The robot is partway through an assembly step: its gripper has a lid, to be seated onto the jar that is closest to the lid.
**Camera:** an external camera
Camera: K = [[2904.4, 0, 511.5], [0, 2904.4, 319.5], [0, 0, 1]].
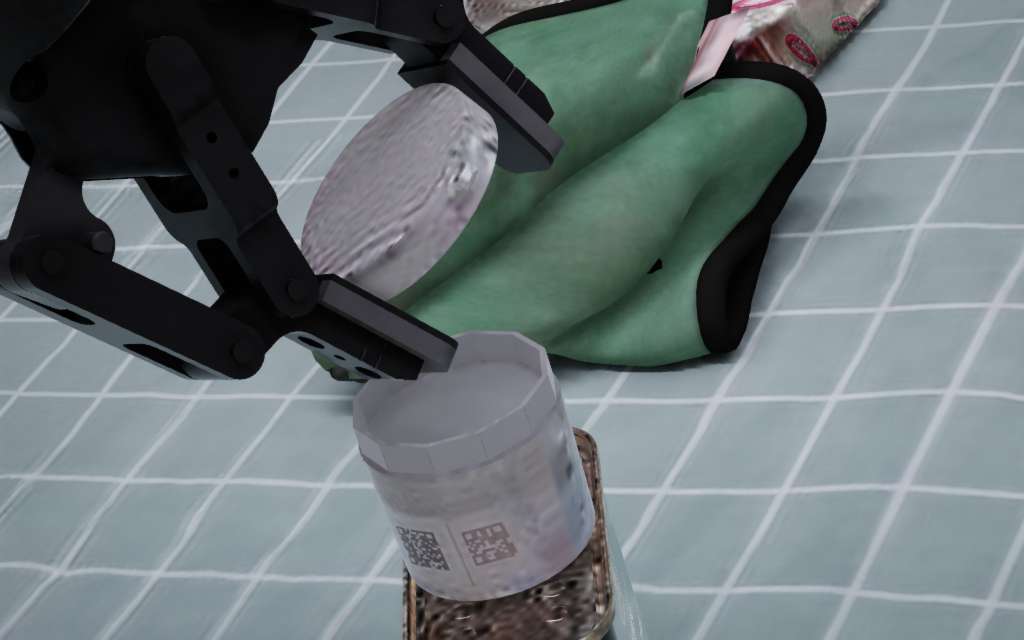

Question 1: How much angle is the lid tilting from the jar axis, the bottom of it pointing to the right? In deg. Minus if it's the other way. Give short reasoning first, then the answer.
Bottom at (414, 206)
10 mm back along its center line: (382, 182)
If it were straight, that would be at (401, 169)
The difference has a component of 22.4 px to the left
At about 4.41 px/mm, that's 22.4 / 4.41 = 5.1 mm
Its tail end leans asin(5.1 / 10) = 31° that way, so its bottom points to the right
Final answer: +31

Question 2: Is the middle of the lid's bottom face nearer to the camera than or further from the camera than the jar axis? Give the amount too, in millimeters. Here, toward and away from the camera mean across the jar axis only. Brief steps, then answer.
Bottom at (414, 206), jar at (449, 387)
Gap along the axis ≈ 45.4 mm
Pushed straight on, it lands at (469, 370)
Its miss has a component of 9.6 px further from the camera
Scale that way ≈ 2.11 px/mm
Offset = 9.6 / 2.11 = 4.5 mm
Final answer: Further, 4.5 mm

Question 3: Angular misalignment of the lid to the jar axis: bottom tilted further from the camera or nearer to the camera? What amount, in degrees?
Further, 4 degrees

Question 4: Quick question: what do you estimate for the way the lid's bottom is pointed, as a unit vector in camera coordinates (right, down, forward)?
[0.70, 0.52, 0.48]

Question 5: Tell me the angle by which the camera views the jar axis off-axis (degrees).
60 degrees
